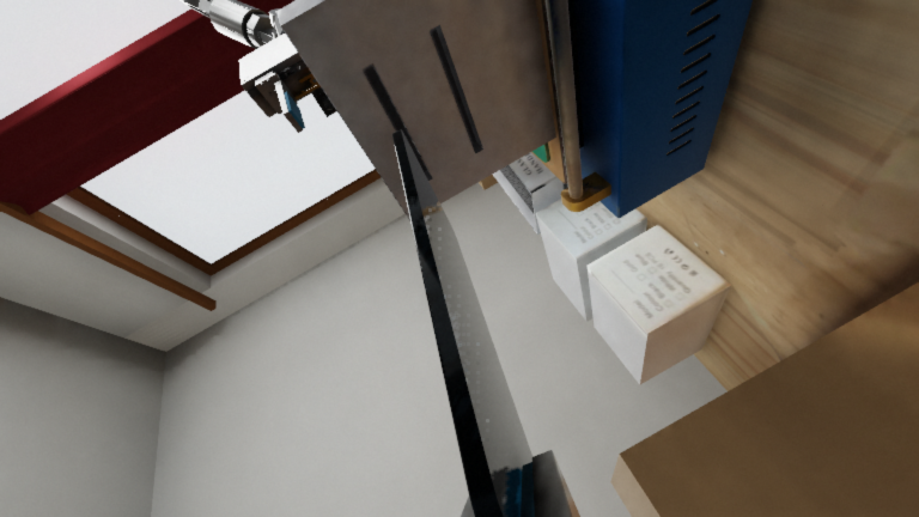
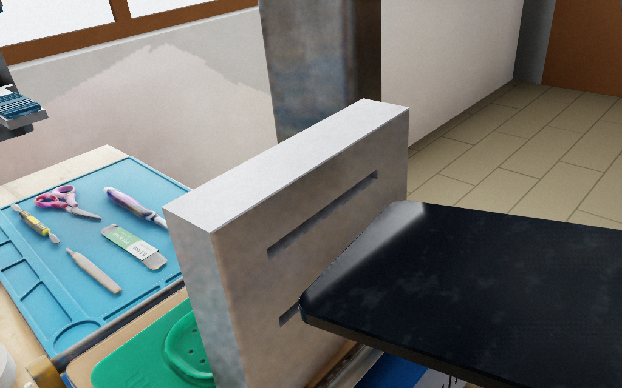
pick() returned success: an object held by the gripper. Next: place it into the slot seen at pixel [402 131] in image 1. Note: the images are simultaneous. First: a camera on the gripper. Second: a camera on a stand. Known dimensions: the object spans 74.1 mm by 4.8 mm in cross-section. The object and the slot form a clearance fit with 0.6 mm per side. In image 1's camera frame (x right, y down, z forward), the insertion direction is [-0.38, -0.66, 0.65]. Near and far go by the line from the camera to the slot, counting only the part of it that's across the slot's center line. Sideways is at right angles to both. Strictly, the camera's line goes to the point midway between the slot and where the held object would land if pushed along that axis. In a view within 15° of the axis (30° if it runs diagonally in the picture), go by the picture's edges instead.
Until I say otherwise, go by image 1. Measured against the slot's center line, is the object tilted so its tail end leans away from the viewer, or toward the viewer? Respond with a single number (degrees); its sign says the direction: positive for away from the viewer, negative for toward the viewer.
-6
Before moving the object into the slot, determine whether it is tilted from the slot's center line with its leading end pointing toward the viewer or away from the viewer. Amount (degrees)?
6° away
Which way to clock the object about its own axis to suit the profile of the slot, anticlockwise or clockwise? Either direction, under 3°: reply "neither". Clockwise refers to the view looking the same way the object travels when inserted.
neither
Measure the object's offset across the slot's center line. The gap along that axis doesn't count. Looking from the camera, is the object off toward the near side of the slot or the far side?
Far side
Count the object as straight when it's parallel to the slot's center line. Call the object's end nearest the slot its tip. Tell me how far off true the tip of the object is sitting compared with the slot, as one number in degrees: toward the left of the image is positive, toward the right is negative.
-7°
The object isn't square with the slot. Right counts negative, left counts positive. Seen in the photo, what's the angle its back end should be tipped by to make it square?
-7°
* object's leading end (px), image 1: (426, 186)
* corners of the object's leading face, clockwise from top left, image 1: (393, 133), (402, 129), (452, 228), (445, 231)
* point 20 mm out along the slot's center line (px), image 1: (413, 148)
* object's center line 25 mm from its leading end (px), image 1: (434, 212)
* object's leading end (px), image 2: (350, 249)
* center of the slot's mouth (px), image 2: (328, 209)
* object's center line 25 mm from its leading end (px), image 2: (413, 263)
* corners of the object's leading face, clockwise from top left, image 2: (391, 200), (392, 210), (296, 312), (293, 301)
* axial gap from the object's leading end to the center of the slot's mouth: 26.6 mm
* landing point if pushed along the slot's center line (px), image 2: (297, 225)
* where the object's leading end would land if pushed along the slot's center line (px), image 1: (412, 162)
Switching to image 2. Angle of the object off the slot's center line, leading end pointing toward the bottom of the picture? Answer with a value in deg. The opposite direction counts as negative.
10
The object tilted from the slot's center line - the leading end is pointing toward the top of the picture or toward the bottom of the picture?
down
